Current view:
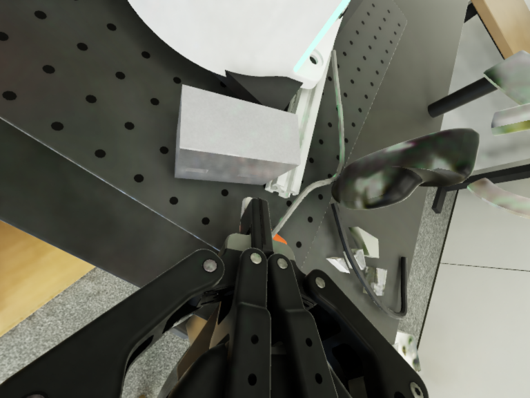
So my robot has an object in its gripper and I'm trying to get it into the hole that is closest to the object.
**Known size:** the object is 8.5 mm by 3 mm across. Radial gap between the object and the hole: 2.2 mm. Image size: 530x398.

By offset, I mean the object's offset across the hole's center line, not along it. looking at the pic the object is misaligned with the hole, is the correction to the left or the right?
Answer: to the left
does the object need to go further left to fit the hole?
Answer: yes
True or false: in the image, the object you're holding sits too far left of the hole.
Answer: False
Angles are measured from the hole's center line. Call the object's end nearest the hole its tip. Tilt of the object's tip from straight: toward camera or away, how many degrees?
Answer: Away, 9°
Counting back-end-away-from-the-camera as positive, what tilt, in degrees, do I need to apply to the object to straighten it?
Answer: 9 degrees
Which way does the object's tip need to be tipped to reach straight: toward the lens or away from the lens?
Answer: Toward the lens, by 9°.
